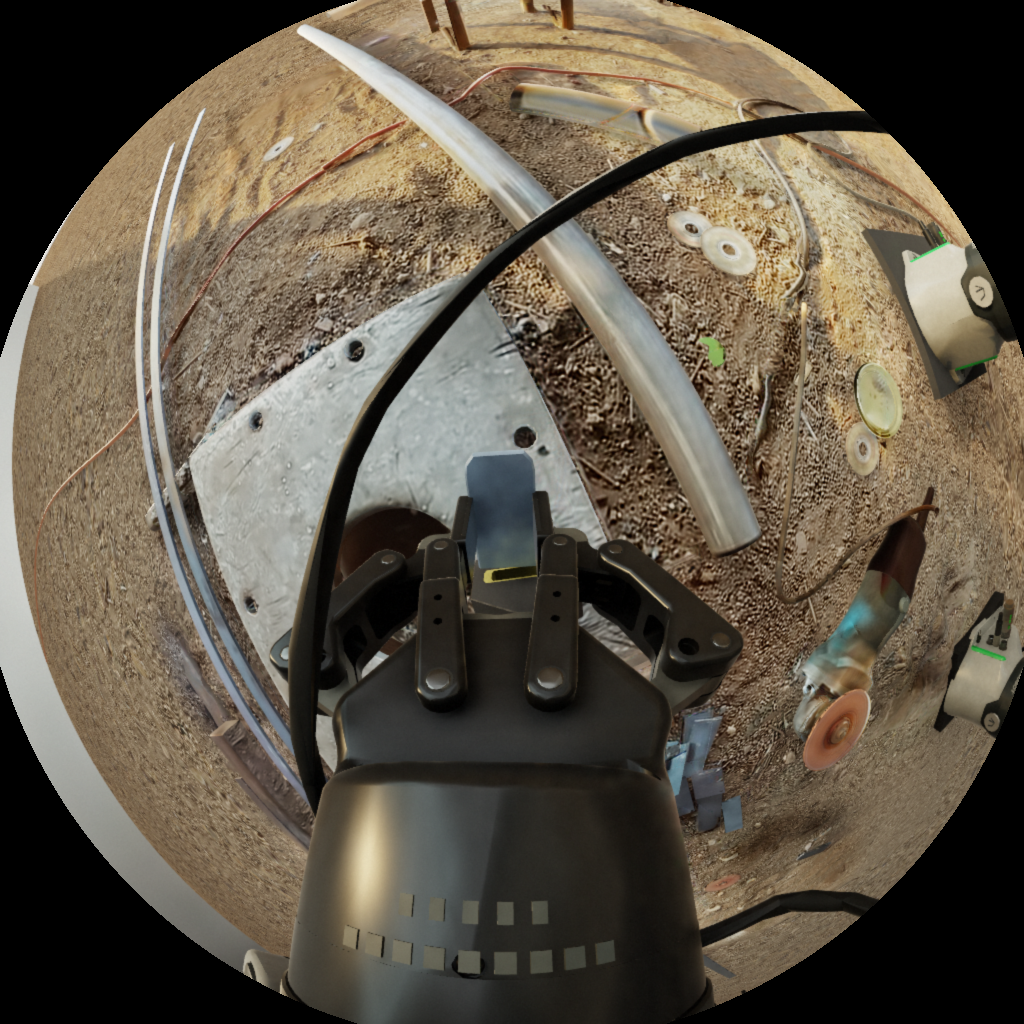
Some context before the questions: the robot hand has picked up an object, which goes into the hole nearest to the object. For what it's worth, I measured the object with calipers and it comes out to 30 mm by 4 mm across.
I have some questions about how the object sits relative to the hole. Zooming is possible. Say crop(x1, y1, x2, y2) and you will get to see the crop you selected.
crop(410, 430, 610, 630)
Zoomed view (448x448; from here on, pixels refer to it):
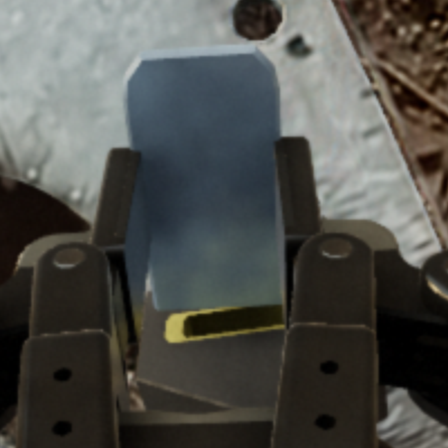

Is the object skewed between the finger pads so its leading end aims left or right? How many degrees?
1° right

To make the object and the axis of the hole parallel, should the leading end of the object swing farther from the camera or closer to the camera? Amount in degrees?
6° closer

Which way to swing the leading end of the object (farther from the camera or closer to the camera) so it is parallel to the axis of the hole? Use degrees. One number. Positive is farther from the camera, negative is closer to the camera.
-6

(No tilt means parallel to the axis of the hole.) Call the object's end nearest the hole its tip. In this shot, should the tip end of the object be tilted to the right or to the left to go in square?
It should be tilted to the right.

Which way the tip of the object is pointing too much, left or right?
It points too much to the left.

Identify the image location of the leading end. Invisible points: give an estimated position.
[219, 301]

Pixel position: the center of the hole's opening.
[255, 317]

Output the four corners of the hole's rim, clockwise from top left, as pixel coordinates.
[183, 315], [326, 295], [330, 317], [182, 338]

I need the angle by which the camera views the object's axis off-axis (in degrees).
47

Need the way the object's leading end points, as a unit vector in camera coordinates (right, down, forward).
[0.06, 0.82, 0.58]

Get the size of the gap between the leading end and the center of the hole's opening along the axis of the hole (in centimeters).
0.6

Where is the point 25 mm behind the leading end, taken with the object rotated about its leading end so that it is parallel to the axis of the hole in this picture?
[198, 210]

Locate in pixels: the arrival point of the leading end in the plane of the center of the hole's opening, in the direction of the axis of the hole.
[223, 320]

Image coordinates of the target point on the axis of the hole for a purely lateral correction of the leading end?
[251, 298]
